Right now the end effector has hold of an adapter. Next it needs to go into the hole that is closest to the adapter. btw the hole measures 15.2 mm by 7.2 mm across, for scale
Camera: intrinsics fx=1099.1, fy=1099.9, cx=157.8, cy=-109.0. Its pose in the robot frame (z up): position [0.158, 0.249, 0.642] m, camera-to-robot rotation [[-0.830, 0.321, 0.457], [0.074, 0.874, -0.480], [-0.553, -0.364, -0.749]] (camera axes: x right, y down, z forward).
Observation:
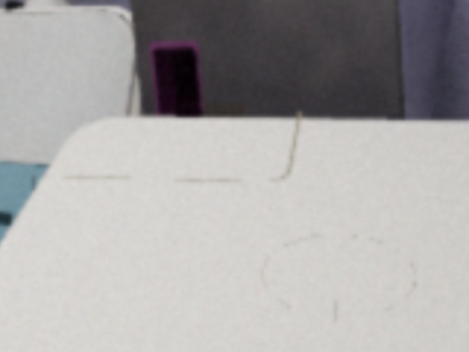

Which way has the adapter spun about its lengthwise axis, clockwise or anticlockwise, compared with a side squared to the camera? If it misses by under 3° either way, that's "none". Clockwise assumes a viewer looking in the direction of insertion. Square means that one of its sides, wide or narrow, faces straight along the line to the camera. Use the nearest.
Anticlockwise

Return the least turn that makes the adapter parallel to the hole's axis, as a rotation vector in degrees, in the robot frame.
[0, 1, -1]

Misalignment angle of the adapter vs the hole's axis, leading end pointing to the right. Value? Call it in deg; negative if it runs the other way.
0

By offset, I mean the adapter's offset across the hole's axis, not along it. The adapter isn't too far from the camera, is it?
No, it isn't.

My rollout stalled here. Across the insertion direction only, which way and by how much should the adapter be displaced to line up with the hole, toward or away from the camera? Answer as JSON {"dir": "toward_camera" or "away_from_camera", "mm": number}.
{"dir": "away_from_camera", "mm": 5}

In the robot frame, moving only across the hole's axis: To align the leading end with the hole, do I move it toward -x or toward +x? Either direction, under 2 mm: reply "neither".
+x

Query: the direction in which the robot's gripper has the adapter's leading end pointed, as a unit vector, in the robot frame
[0.21, -0.63, -0.75]
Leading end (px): (228, 146)
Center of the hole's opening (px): (177, 90)
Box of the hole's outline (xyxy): [152, 47, 202, 132]
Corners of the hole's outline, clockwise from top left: (152, 48), (195, 47), (202, 132), (161, 132)
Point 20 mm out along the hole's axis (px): (152, 143)
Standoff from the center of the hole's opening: 20 mm
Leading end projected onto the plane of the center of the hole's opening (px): (246, 92)
